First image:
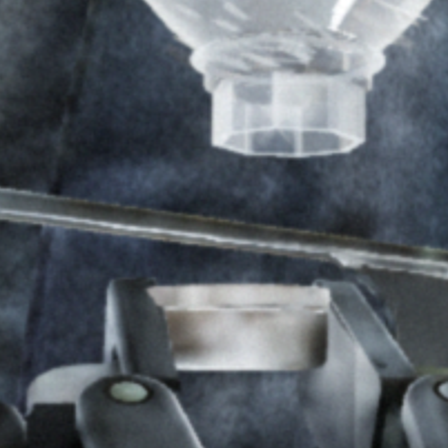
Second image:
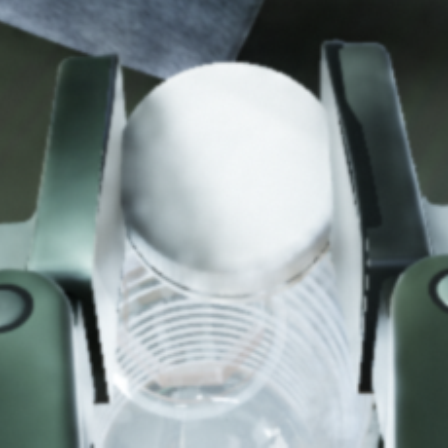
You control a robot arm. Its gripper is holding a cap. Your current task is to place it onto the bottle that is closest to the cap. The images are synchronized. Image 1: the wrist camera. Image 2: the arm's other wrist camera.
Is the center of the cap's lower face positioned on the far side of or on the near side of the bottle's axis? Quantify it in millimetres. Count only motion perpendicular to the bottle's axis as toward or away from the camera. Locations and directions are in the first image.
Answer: 5.0 mm to the far side

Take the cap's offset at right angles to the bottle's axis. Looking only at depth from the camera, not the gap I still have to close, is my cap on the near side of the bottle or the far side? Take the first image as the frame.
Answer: It's on the far side.
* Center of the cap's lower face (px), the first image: (236, 289)
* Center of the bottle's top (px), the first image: (288, 142)
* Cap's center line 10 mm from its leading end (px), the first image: (236, 355)
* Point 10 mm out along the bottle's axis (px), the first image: (287, 208)
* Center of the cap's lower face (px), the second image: (231, 197)
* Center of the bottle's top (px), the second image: (188, 298)
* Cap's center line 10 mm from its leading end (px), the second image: (229, 166)
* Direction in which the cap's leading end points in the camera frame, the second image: [0.01, 0.42, 0.91]
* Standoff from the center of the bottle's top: 21.9 mm
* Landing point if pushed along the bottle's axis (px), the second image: (230, 253)
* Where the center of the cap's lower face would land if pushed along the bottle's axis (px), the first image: (238, 148)

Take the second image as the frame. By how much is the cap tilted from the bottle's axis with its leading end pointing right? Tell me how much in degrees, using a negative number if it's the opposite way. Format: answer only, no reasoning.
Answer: 1

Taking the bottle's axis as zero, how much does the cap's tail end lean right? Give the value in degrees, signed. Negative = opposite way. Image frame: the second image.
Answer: -1
